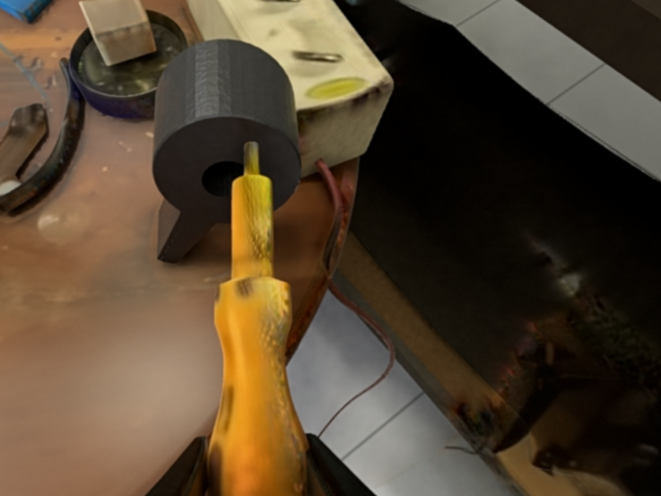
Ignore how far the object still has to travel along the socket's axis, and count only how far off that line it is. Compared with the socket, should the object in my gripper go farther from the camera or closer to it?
It should go farther from the camera.
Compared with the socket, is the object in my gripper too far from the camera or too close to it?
It's too close to the camera.
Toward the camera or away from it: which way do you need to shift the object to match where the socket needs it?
Away
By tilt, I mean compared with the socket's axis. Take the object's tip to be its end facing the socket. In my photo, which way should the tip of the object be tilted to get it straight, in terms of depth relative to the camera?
Away from the camera
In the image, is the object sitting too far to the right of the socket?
Yes
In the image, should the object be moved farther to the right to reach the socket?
No
